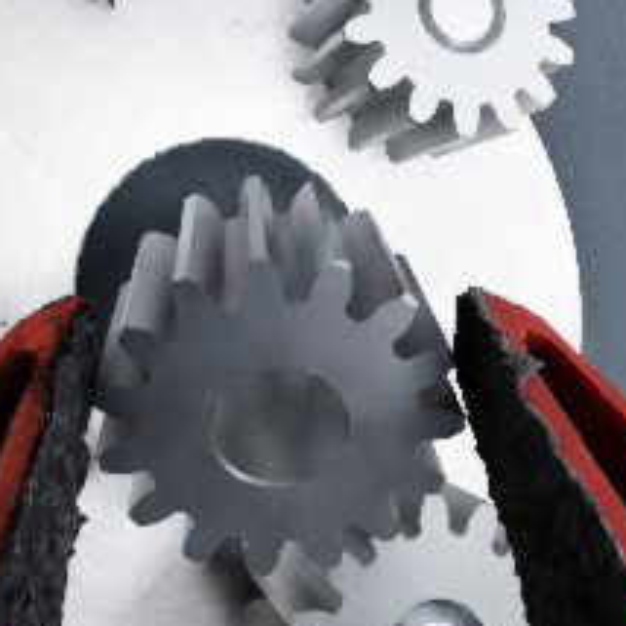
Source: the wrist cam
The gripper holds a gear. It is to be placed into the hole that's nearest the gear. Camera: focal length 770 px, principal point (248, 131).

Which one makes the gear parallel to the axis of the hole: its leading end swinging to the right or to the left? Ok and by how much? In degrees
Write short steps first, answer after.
Leading end at (267, 314)
20 mm back along its center line: (276, 399)
If it were straight, that would be at (314, 319)
The difference has a component of 32.0 px to the left
At about 8.01 px/mm, that's 32.0 / 8.01 = 4.0 mm
Its tail end leans asin(4.0 / 20) = 12° that way, so its leading end points to the right
Final answer: Left, 12°

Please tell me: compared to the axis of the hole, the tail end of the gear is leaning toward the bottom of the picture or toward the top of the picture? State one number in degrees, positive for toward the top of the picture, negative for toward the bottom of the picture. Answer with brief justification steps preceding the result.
Leading end at (267, 314)
20 mm back along its center line: (276, 399)
If it were straight, that would be at (314, 319)
The difference has a component of 81.5 px toward the bottom of the picture
At about 8.74 px/mm, that's 81.5 / 8.74 = 9.3 mm
Its tail end leans asin(9.3 / 20) = 28° that way, so its leading end points toward the top of the picture
Final answer: -28

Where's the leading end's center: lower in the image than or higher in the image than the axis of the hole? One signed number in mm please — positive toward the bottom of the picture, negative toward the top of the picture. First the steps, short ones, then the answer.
Leading end at (267, 314), hole at (229, 286)
Gap along the axis ≈ 19.3 mm
Pushed straight in, it lands at (235, 311)
Its miss has a component of 24.3 px toward the bottom of the picture
Scale that way ≈ 6.1 px/mm
Offset = 24.3 / 6.1 = 4.0 mm
Final answer: 4.0
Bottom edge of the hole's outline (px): (228, 447)
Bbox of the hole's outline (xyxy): [75, 139, 369, 447]
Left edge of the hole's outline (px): (74, 286)
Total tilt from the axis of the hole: 30°
